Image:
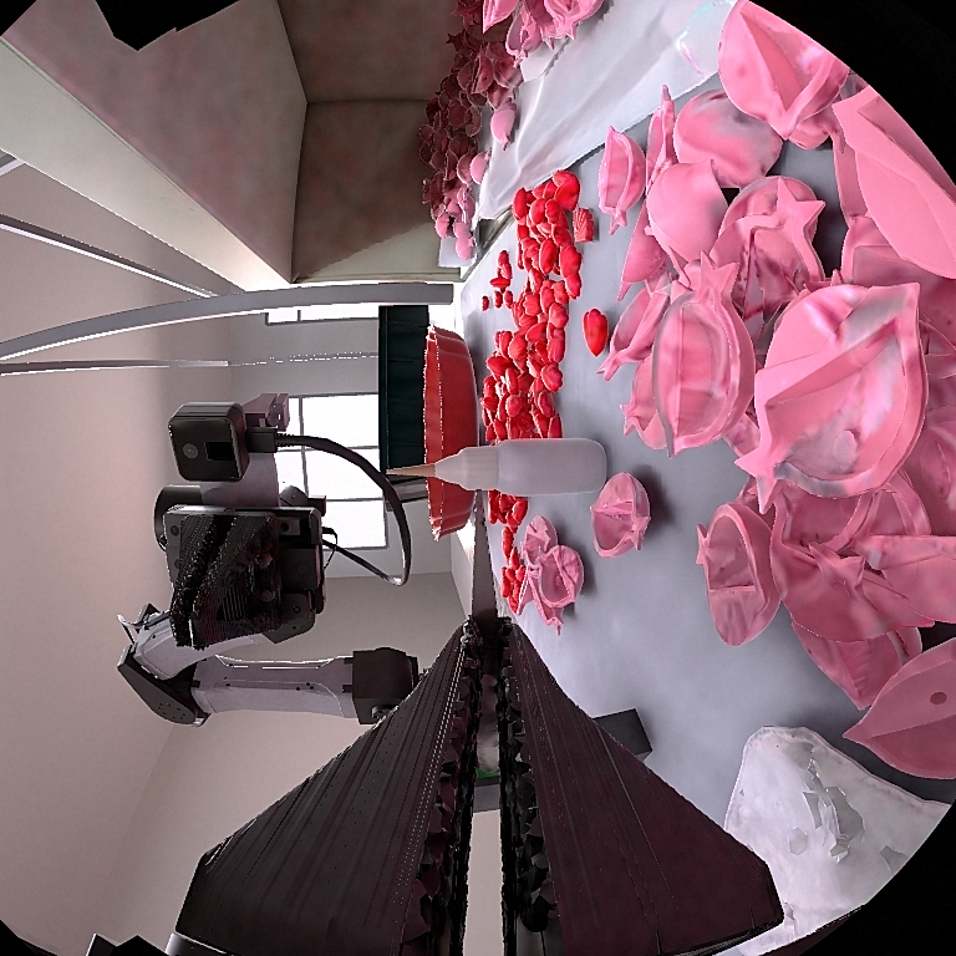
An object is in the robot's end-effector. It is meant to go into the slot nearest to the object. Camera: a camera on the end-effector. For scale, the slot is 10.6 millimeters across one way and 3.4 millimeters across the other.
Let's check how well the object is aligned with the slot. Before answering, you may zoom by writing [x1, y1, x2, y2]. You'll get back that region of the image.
[410, 680, 540, 810]
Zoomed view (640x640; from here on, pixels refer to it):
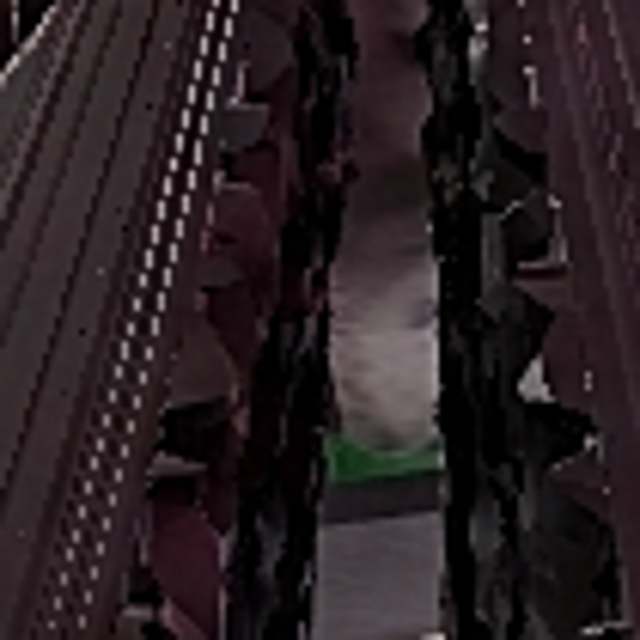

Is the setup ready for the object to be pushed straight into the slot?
No. Swing the object's tail end 7° right, pivoting on its leading end. Turn it 9° counterclockwise, as seen from its tail end. Then guide it straight in.

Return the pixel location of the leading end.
(405, 443)

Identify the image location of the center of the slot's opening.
(405, 449)

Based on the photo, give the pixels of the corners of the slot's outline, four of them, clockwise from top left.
(330, 438), (470, 419), (479, 460), (338, 479)

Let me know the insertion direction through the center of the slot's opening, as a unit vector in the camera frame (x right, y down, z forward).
[-0.06, 0.84, 0.54]

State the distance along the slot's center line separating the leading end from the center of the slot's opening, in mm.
1.6 mm

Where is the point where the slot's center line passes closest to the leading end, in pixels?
(407, 443)

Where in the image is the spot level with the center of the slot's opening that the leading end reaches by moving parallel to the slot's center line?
(403, 449)

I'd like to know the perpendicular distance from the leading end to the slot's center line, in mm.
0.1 mm
